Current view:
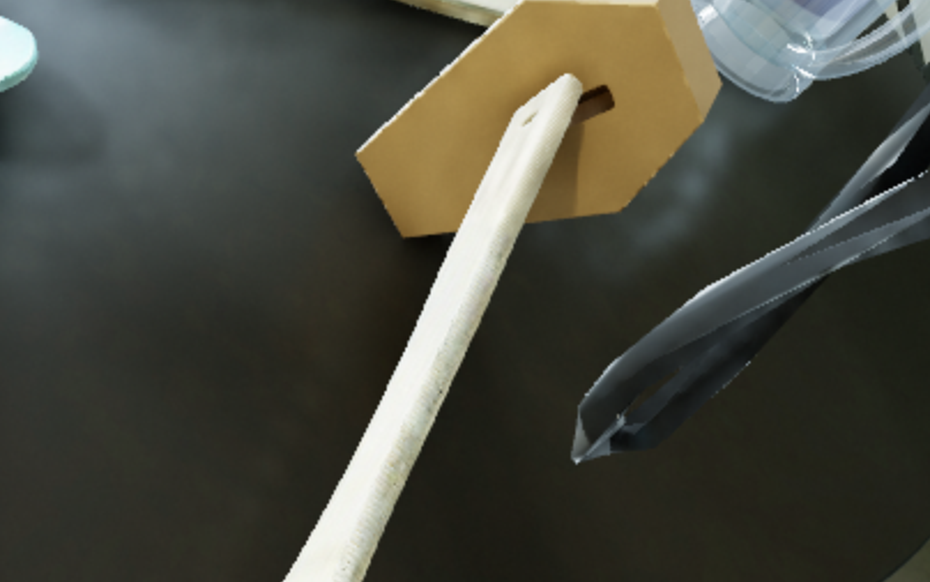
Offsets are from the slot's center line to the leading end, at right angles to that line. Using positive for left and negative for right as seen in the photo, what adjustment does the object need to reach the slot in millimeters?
-8 mm

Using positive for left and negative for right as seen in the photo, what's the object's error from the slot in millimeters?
+8 mm

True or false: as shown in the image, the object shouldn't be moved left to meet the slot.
True

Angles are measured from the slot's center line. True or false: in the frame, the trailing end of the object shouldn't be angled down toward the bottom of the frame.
True

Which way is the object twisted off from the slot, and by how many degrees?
Counterclockwise, 13°

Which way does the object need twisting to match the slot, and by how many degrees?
Clockwise, 13°

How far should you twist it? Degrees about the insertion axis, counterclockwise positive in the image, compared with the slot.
-13

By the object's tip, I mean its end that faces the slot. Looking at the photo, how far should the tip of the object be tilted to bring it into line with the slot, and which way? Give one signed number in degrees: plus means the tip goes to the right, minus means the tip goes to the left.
4°

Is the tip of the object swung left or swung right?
It's swung left.

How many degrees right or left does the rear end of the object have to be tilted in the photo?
4° left.

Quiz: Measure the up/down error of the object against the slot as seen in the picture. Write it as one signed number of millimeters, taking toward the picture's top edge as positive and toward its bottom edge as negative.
+4 mm

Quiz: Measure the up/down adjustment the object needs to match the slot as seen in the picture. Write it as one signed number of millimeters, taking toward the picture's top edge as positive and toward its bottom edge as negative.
-4 mm
